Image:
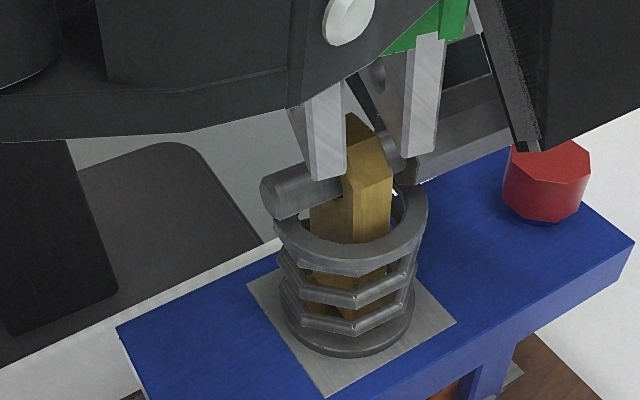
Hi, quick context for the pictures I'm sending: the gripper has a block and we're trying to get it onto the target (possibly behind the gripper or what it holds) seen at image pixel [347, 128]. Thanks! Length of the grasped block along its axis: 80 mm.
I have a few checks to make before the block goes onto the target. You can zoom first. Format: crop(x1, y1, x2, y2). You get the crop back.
crop(220, 0, 430, 210)
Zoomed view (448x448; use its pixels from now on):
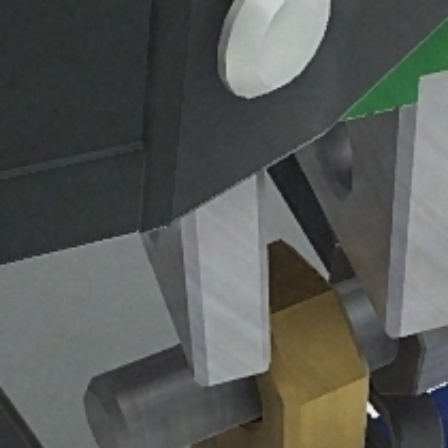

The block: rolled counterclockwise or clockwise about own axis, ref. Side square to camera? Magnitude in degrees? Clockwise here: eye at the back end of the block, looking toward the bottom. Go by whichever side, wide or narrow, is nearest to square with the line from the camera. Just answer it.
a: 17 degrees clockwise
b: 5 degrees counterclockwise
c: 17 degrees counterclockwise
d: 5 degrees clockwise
c

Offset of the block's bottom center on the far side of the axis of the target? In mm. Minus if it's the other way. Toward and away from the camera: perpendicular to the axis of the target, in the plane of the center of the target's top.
-2

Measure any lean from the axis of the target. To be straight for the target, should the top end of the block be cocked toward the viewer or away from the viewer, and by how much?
Away from the viewer, 6°

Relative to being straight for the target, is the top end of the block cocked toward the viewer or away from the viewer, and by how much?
Toward the viewer, 6°

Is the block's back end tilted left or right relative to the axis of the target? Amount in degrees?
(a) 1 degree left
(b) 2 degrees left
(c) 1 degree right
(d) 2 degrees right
b

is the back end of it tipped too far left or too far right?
left
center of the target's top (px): x=272, y=275
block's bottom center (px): x=275, y=240
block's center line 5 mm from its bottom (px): x=273, y=190
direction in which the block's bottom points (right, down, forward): [0.05, 0.63, 0.78]
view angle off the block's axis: 46 degrees
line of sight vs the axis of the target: 51 degrees
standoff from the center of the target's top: 5 mm
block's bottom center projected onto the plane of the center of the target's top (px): x=273, y=291
